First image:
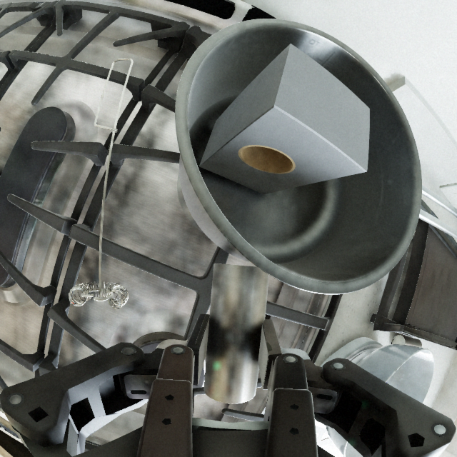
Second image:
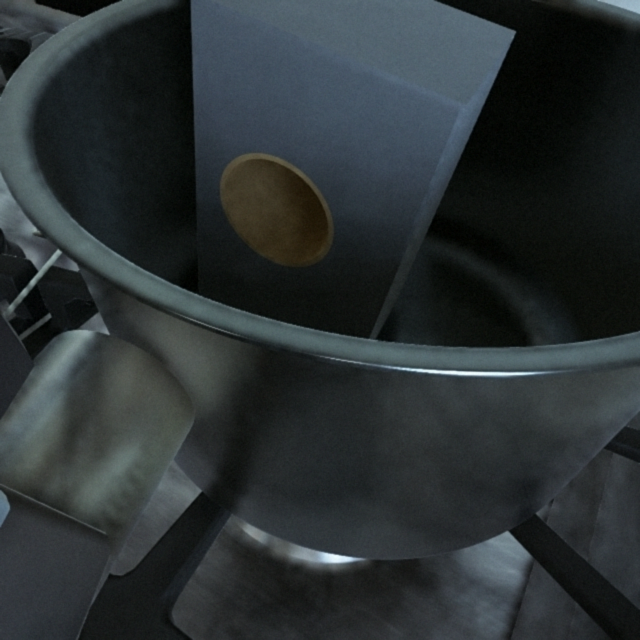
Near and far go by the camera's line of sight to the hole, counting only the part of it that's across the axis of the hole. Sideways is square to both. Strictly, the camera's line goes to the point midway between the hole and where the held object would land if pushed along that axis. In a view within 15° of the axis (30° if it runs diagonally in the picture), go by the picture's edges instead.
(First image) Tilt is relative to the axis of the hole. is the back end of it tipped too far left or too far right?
right
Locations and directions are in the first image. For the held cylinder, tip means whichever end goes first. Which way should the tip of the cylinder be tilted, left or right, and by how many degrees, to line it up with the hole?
Right, 12 degrees
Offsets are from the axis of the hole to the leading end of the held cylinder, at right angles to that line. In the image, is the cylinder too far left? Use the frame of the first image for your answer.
No
